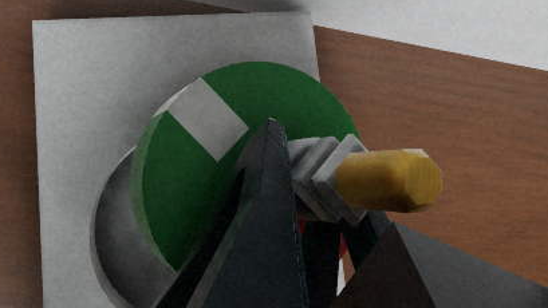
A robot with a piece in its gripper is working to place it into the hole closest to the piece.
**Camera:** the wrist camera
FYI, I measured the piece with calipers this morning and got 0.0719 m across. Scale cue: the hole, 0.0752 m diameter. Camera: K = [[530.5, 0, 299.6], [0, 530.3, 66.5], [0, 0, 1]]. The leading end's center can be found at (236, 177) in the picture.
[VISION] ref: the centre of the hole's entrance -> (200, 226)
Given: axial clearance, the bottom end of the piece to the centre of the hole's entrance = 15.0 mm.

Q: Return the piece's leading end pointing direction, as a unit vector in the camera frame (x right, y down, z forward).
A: [-0.41, 0.18, 0.89]

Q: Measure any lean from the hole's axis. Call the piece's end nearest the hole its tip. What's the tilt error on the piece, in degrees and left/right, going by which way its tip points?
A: 8° left

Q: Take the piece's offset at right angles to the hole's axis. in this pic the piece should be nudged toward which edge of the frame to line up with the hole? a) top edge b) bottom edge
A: b

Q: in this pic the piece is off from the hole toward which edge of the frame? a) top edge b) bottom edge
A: a

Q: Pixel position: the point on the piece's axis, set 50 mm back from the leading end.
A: (294, 178)

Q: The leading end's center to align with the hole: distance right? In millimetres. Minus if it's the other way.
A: -10

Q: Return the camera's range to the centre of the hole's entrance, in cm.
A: 20.5 cm

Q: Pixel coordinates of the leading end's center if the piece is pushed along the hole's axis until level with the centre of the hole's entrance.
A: (229, 176)

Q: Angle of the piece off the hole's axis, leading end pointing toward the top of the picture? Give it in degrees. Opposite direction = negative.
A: 0

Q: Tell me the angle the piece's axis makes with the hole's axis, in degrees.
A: 8 degrees
